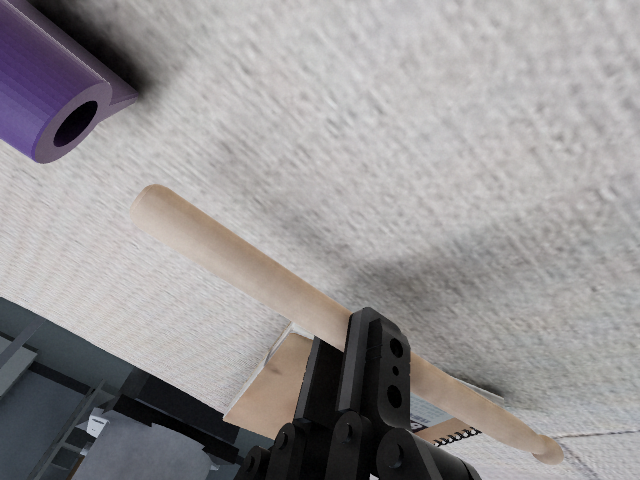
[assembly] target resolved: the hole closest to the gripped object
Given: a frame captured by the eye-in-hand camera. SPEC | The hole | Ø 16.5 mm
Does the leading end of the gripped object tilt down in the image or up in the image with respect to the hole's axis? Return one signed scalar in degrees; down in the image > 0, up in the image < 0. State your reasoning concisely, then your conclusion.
Leading end at (138, 197)
50 mm back along its center line: (272, 281)
If it were straight, that would be at (267, 288)
The difference has a component of 8.4 px up in the image
At about 2.9 px/mm, that's 8.4 / 2.9 = 2.9 mm
Its tail end leans asin(2.9 / 50) = 3° that way, so its leading end points down in the image
Final answer: +3
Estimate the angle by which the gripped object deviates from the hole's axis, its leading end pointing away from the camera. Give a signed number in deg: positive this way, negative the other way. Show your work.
If it were straight, the gripped object would be seen about 85° from end-on
It's seen about 84° from end-on
Its tail end leans 85 - 84 = 1° toward the camera, so its leading end points away from the camera
Final answer: +1
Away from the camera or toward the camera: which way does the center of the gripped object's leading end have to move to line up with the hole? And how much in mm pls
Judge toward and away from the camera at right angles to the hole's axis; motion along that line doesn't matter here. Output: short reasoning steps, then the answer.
Leading end at (138, 197), hole at (76, 124)
Gap along the axis ≈ 23.8 mm
Pushed straight in, it lands at (59, 142)
Its miss has a component of 0.5 px away from the camera
Scale that way ≈ 1.3 px/mm
Offset = 0.5 / 1.3 = 0.4 mm
Final answer: Toward, 0.4 mm
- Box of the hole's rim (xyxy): [53, 100, 97, 147]
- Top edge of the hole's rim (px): (96, 102)
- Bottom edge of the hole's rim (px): (55, 146)
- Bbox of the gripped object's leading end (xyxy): [125, 180, 150, 214]
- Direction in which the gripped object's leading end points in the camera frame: [-0.76, -0.55, -0.35]
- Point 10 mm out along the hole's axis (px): (110, 148)
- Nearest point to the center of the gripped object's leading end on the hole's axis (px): (152, 180)
